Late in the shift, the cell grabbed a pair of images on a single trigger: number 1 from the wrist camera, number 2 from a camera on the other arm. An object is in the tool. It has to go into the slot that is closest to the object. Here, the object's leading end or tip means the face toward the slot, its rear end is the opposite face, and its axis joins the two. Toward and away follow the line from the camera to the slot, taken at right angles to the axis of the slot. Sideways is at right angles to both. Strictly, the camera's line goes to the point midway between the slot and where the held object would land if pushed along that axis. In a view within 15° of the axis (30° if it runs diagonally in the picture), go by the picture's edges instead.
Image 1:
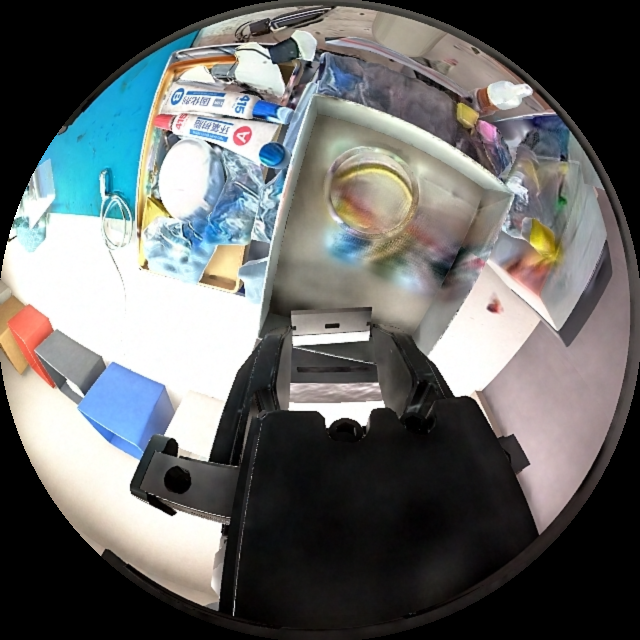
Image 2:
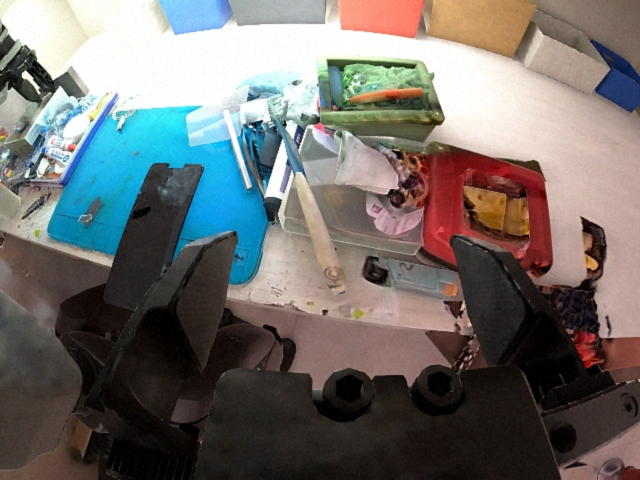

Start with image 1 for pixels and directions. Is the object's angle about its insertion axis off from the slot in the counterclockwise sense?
Yes.
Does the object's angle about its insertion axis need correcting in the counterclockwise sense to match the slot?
No.
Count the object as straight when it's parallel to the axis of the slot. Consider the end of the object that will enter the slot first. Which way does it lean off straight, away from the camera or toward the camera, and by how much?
Toward the camera, 5.8°
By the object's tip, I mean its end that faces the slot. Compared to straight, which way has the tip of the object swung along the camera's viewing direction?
Toward the camera
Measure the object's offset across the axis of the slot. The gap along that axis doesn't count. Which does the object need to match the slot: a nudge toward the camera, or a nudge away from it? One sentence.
It needs a nudge toward the camera.
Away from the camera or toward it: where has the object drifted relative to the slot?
Away from it
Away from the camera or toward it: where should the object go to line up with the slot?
Toward it
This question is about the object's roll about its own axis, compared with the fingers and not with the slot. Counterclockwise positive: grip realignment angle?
-6.1°
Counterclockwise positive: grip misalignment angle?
+6.1°
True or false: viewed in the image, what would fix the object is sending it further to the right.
True
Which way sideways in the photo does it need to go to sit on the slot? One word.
right
